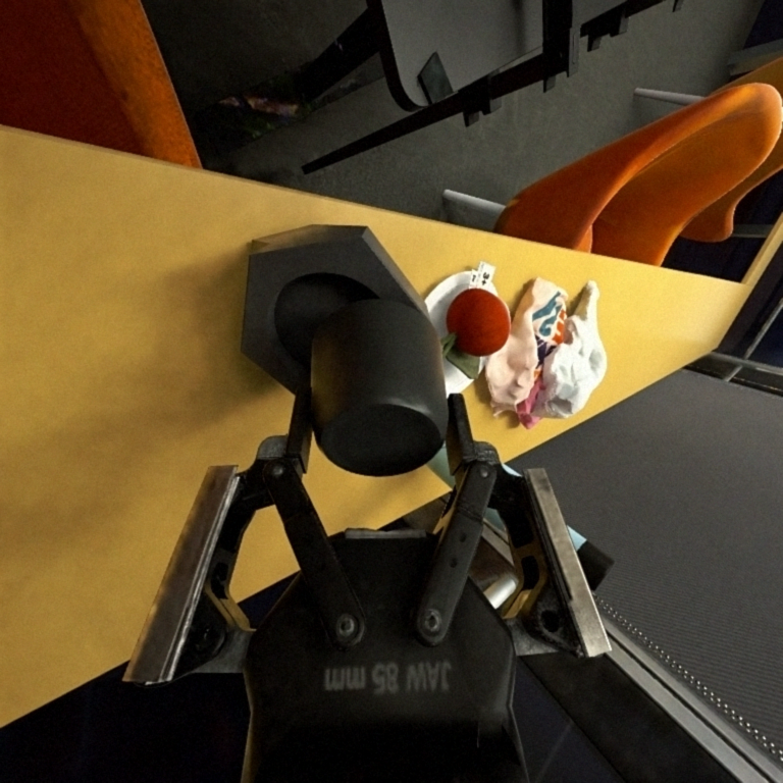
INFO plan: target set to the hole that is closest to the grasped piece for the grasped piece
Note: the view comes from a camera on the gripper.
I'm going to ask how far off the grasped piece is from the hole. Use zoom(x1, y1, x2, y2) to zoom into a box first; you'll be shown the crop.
zoom(190, 180, 580, 570)
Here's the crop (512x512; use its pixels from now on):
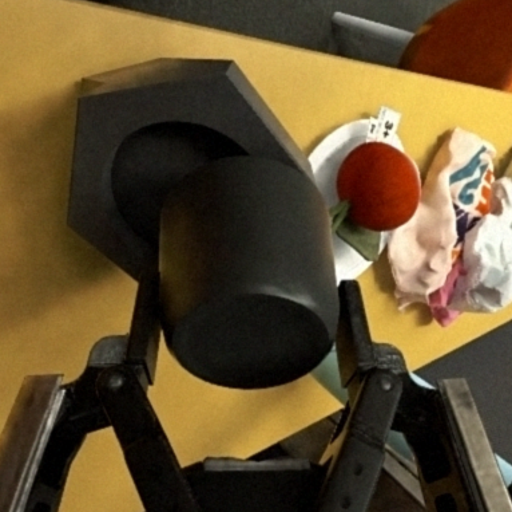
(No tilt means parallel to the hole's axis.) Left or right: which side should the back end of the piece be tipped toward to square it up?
Left
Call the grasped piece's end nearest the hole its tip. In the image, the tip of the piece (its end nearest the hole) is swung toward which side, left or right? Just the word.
left
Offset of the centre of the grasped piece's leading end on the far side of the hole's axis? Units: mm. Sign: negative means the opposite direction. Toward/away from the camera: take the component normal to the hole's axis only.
1.3
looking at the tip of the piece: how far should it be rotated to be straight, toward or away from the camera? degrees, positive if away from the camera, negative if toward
+6°
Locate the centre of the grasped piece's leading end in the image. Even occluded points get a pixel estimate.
[246, 232]
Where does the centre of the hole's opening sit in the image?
[187, 207]
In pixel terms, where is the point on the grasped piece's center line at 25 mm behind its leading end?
[247, 266]
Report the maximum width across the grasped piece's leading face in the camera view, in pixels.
169
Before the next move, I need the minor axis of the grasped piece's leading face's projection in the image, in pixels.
136
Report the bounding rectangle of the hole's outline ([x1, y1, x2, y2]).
[101, 121, 271, 274]
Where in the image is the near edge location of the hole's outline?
[202, 122]
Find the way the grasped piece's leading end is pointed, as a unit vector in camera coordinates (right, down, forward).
[-0.05, -0.67, 0.74]
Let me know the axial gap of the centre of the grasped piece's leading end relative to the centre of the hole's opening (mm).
8.2
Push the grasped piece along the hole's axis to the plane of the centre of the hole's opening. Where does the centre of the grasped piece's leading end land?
[247, 224]
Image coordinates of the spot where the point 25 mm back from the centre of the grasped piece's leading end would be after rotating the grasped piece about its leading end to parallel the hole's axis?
[243, 261]
